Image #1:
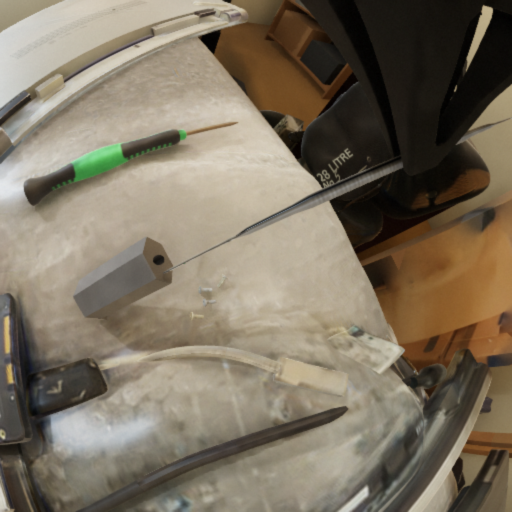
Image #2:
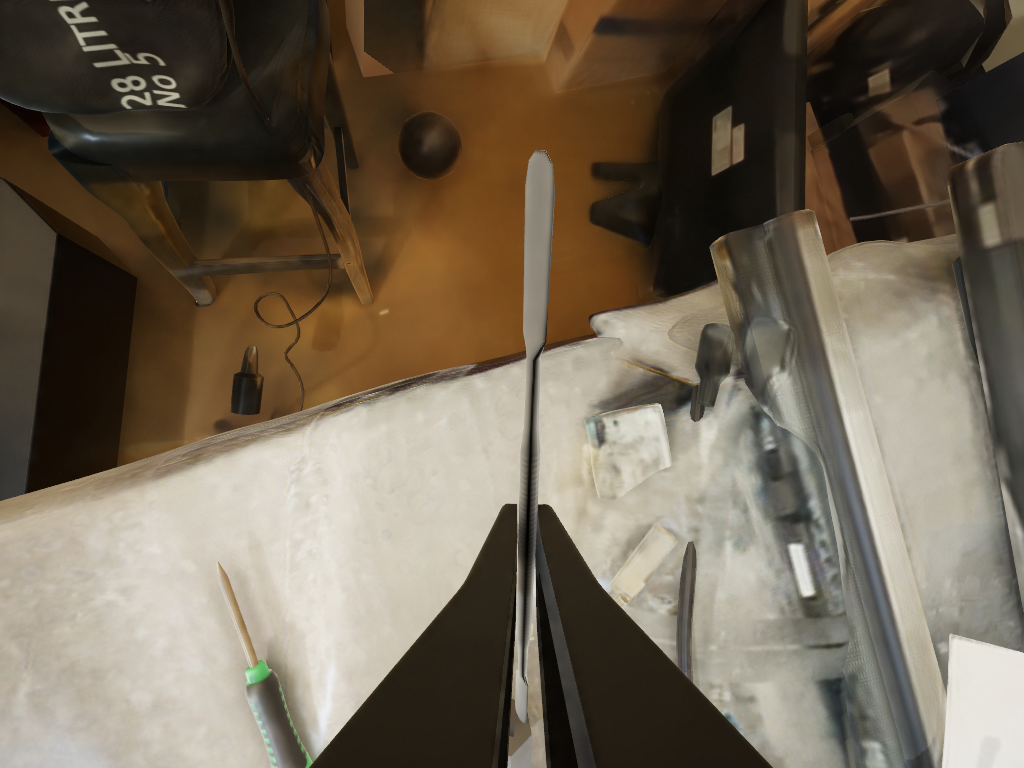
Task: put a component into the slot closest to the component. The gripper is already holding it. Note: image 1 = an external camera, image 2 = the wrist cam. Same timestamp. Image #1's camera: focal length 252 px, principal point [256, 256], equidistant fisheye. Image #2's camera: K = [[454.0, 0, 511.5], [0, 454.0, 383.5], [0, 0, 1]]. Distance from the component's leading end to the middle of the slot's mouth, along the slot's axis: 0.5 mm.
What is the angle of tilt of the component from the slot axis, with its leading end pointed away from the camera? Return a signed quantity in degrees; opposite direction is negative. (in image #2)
0
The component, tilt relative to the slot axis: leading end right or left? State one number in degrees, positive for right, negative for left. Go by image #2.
-1
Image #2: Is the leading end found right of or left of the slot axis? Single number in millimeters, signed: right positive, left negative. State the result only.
5.1
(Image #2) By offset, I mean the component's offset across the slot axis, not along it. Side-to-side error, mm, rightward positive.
5.1 mm
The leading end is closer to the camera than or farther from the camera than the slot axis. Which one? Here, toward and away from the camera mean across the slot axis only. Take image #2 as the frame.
Farther
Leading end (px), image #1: [164, 272]
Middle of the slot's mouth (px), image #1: [158, 259]
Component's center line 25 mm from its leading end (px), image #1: [226, 241]
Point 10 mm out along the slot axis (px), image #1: [181, 247]
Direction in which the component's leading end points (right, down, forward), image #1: [-0.90, 0.42, 0.14]
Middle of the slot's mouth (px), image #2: [505, 724]
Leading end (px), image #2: [520, 719]
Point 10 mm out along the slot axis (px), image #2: [505, 710]
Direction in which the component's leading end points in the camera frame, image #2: [0.00, 0.84, 0.54]
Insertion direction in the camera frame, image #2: [0.00, 0.84, 0.54]
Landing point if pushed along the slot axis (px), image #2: [520, 719]
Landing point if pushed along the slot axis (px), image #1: [162, 273]
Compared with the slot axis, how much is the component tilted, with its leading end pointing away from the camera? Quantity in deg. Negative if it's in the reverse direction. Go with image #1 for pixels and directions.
0
